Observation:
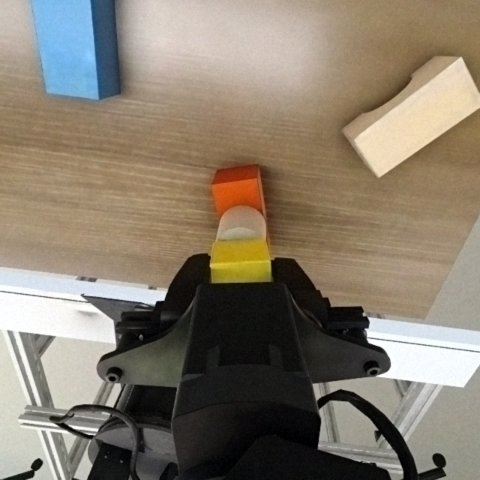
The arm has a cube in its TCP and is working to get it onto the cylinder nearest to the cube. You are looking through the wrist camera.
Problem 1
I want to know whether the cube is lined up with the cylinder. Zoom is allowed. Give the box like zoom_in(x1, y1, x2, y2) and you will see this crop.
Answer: zoom_in(210, 200, 320, 310)
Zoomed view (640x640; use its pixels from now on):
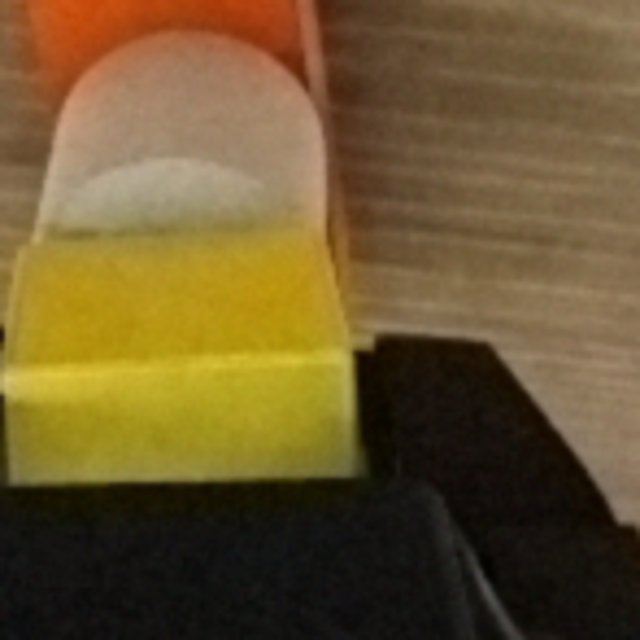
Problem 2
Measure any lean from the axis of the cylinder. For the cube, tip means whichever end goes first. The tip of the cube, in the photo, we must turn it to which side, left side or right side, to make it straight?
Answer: right
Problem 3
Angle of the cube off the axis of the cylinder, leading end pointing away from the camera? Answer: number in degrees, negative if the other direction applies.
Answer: 9.6
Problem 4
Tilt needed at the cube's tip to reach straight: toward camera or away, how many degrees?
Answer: Toward, 9.6°
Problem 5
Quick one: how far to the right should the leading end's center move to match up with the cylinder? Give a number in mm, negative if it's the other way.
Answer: -1
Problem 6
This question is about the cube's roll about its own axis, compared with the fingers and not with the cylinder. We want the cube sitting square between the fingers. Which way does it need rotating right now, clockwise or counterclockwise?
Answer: It needs rotating clockwise, by 1.8°.
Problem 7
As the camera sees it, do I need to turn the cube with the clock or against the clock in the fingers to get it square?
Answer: with
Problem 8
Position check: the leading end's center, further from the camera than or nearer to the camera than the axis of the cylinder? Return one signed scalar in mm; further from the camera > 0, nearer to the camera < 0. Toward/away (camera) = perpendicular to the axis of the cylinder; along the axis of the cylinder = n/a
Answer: 6
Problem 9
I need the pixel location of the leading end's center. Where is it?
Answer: (178, 372)
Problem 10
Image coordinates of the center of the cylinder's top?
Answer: (174, 295)
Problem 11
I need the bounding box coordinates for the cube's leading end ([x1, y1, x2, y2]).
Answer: [16, 223, 332, 512]
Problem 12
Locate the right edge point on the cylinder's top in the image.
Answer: (326, 311)
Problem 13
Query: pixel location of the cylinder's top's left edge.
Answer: (22, 279)
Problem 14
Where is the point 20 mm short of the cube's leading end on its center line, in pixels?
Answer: (181, 468)
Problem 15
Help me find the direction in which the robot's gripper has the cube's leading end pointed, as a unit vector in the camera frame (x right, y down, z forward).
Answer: [-0.01, -0.35, 0.94]
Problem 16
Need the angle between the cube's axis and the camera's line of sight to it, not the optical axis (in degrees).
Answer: 24.8°
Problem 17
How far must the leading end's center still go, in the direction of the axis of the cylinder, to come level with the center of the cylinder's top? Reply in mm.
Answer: 4 mm
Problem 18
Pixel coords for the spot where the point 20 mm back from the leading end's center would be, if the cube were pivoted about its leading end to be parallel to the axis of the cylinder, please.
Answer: (166, 499)
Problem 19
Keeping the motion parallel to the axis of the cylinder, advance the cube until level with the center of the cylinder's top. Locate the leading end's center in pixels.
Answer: (181, 349)
